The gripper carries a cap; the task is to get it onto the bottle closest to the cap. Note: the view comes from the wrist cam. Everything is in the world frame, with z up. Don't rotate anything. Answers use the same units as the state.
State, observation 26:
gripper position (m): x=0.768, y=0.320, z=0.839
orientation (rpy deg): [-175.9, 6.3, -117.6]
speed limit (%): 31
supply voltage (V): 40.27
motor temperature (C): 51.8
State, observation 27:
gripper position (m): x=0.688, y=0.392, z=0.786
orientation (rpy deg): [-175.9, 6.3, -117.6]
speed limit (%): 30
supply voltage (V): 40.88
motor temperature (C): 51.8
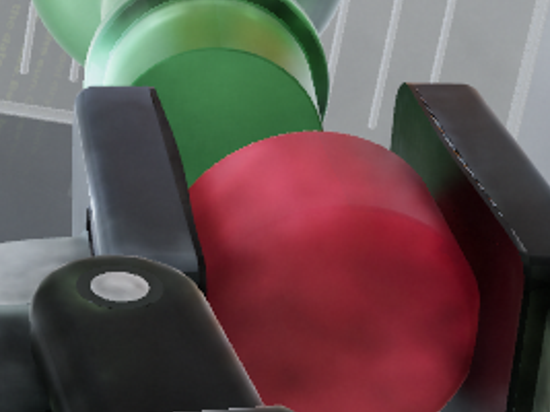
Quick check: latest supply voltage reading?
40.88 V
